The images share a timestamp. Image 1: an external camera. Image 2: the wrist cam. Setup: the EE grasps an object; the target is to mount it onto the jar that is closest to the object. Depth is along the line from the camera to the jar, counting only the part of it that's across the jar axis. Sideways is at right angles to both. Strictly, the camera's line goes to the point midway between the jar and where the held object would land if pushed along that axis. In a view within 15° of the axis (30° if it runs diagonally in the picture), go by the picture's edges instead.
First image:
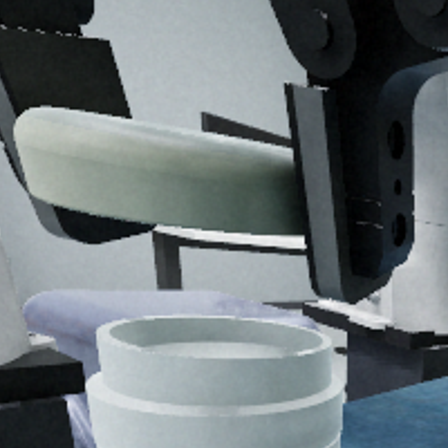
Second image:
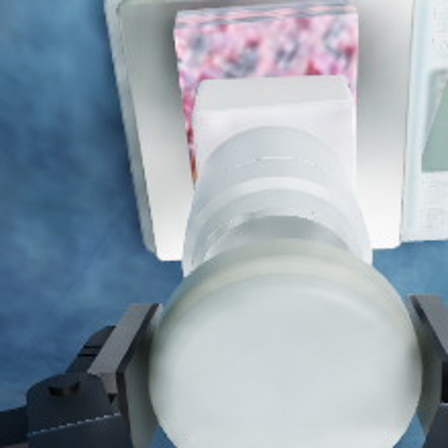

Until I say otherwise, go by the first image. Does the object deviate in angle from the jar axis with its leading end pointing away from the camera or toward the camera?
Away
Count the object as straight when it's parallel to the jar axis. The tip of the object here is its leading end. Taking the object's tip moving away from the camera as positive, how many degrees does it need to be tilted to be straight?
-6°
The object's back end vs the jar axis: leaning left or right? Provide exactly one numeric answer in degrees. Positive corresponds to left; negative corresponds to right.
3
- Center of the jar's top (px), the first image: [226, 334]
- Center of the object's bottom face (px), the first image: [216, 211]
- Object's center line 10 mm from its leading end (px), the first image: [210, 158]
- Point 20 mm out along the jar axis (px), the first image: [220, 242]
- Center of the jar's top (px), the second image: [279, 287]
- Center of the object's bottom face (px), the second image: [284, 355]
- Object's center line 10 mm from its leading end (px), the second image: [285, 383]
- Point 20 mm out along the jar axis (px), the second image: [282, 338]
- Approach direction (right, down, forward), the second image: [-0.04, -0.51, 0.86]
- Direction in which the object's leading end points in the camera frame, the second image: [-0.01, -0.42, 0.91]
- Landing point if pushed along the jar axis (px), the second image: [280, 286]
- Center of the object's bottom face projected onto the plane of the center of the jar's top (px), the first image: [224, 334]
